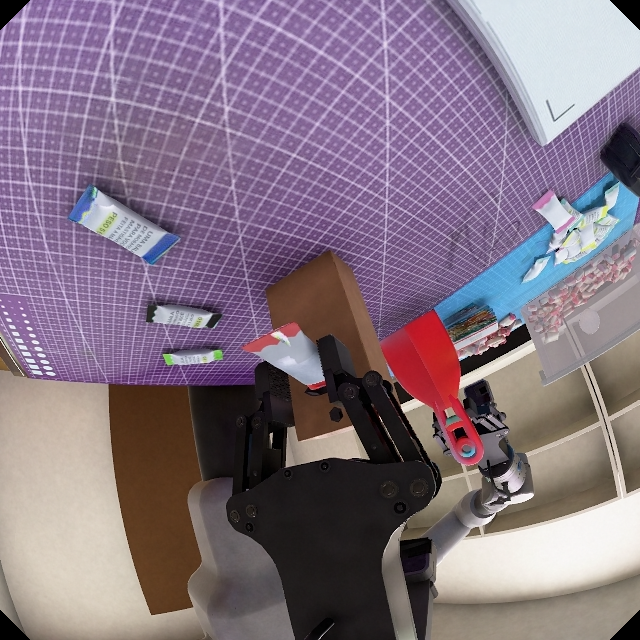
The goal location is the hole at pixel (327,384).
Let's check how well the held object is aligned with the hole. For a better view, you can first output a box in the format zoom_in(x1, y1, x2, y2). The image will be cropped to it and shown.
zoom_in(220, 250, 430, 460)
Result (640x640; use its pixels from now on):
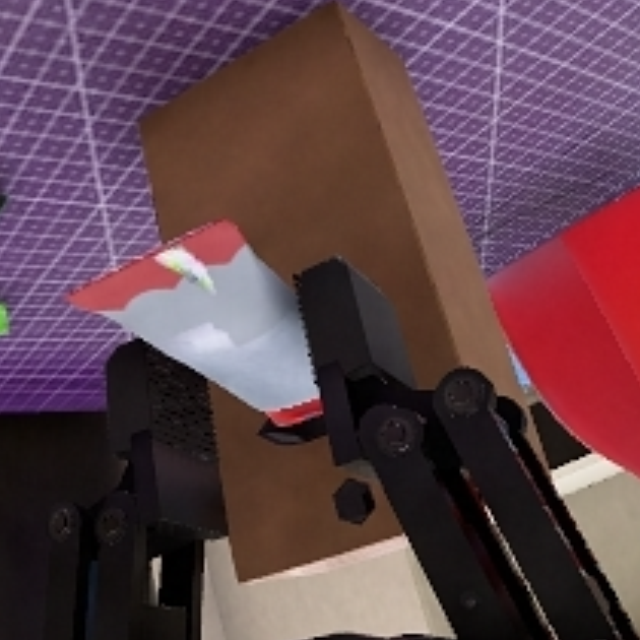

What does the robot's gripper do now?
Swing the held object's tail end 13° toward the bottom of the picture, pivoting on its leading end. Move the held object 1.4 mm toward the bottom of the picture and 7.5 mm further from the camera. Then push it straight in.
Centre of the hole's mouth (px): (328, 408)
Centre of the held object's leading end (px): (343, 403)
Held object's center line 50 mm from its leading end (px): (192, 296)
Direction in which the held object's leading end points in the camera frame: [0.47, 0.47, 0.75]
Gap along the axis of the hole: 7.5 mm
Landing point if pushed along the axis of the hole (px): (362, 406)
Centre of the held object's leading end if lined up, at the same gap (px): (308, 406)
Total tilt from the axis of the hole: 13°
